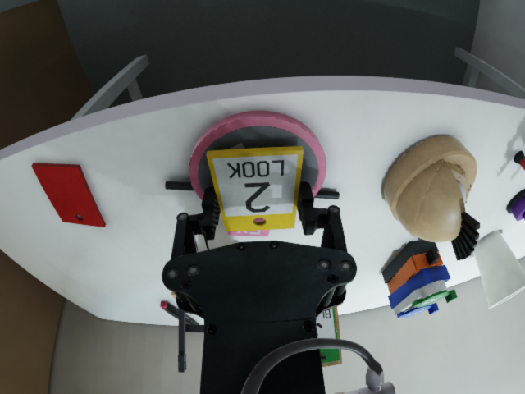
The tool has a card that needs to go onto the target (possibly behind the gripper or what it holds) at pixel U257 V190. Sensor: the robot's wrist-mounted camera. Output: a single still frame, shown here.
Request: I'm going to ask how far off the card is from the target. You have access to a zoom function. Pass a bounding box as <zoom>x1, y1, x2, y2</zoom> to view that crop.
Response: <zoom>140, 10, 390, 260</zoom>
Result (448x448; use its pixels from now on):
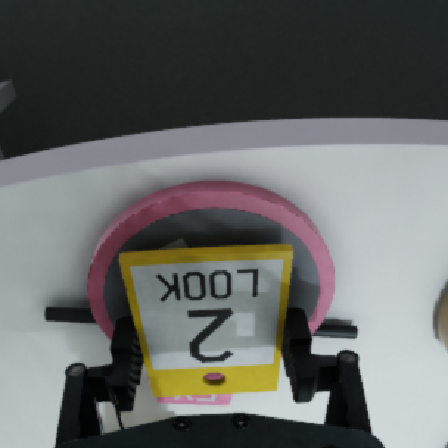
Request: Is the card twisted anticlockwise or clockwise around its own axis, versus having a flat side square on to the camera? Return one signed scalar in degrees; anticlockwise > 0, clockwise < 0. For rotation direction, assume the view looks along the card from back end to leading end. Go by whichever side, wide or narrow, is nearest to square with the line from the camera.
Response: 1
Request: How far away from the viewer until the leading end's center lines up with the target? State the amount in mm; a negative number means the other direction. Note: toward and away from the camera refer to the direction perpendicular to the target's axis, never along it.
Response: 6.1
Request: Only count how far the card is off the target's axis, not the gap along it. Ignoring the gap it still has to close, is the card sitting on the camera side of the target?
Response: Yes
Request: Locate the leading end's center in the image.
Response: (210, 328)
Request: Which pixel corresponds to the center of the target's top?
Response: (210, 323)
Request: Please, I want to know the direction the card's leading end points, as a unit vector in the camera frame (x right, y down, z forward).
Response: [-0.04, -0.75, 0.66]
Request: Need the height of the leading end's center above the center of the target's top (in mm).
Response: 8.4
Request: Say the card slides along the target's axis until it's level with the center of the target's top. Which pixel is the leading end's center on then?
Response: (209, 312)
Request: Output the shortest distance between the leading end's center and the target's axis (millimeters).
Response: 6.1
